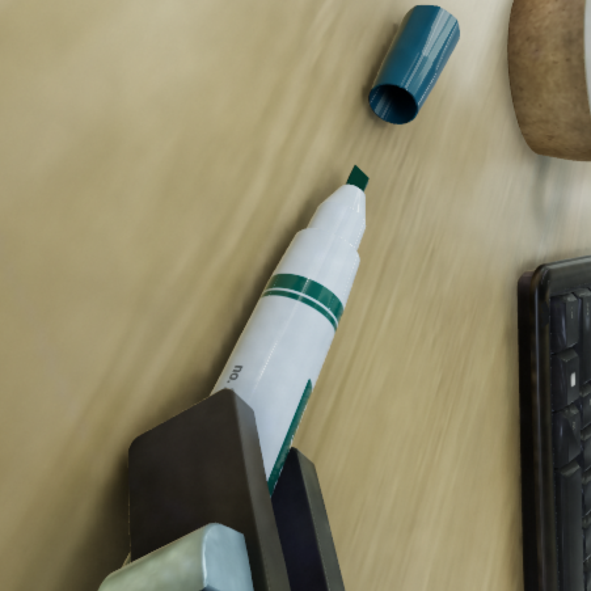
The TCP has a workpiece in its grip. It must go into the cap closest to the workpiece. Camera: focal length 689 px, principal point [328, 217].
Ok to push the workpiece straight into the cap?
Not yet. Swing the workpiece's tail end 2° closer to the camera, pivoting on its leading end. Then slide it straight in.
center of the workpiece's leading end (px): [359, 169]
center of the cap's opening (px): [392, 104]
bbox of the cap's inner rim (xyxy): [369, 84, 416, 123]
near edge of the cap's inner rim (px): [401, 87]
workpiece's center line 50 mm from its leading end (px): [277, 347]
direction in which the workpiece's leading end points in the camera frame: [0.35, -0.76, 0.55]
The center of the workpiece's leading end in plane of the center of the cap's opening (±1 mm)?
no
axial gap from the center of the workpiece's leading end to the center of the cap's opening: 25.6 mm
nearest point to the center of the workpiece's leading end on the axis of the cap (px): [359, 170]
